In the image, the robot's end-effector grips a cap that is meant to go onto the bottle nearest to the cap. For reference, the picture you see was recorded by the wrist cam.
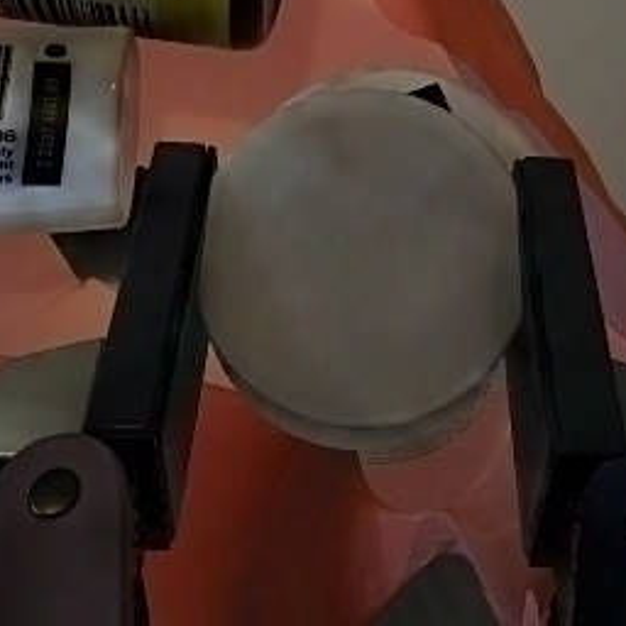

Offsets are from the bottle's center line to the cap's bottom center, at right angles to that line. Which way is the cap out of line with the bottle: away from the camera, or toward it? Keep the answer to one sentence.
It is out of line toward the camera.
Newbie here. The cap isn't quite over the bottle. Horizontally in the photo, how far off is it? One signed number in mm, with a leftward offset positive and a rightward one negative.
+3.3 mm
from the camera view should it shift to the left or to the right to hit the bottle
to the right
